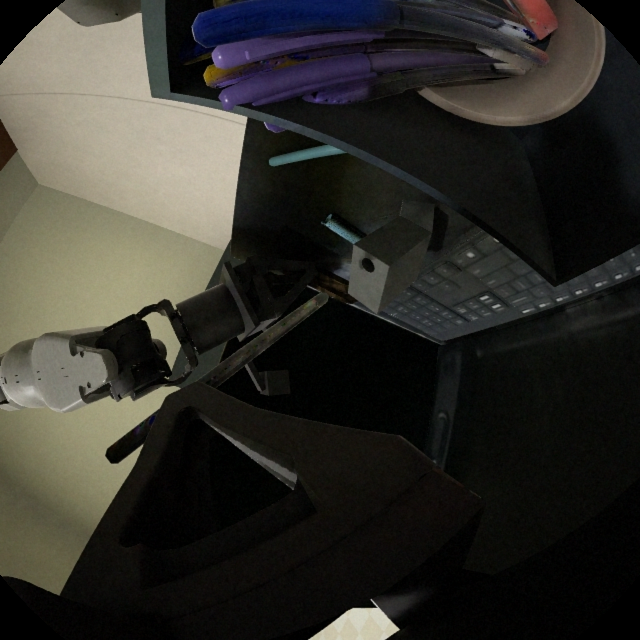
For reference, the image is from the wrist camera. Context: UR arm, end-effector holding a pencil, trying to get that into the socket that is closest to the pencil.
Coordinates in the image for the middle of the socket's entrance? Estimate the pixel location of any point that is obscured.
(368, 265)
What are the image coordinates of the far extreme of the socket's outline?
(363, 268)
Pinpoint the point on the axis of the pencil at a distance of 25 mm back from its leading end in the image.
(300, 314)
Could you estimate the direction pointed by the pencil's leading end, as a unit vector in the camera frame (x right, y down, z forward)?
[0.52, -0.43, 0.74]
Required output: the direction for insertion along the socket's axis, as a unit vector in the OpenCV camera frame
[0.71, -0.56, 0.43]
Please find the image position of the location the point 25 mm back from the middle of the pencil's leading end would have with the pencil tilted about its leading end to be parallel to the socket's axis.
(292, 320)
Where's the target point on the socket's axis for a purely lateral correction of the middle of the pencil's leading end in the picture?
(328, 294)
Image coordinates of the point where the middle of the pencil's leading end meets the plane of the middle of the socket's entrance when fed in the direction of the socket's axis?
(364, 267)
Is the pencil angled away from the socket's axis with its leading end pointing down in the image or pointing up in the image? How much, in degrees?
0°
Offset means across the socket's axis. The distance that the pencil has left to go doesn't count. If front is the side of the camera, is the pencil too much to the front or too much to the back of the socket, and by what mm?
Too much to the back, 4.6 mm.
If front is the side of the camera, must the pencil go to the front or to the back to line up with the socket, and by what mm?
To the front, 4.6 mm.
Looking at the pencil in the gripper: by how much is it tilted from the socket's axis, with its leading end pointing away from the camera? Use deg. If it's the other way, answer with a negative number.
+23
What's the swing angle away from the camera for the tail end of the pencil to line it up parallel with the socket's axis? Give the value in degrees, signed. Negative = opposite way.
+23
